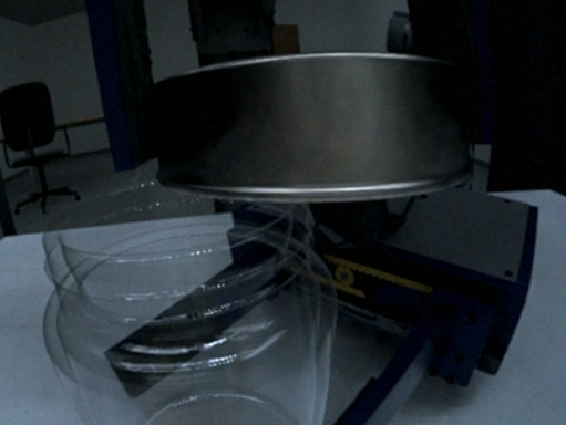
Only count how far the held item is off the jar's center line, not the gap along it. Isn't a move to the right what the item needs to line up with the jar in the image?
No

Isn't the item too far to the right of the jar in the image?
Yes

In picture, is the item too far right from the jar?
Yes

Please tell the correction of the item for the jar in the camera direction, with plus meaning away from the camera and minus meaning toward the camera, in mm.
-5.6 mm

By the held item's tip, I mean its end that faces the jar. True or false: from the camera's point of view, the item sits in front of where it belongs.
False
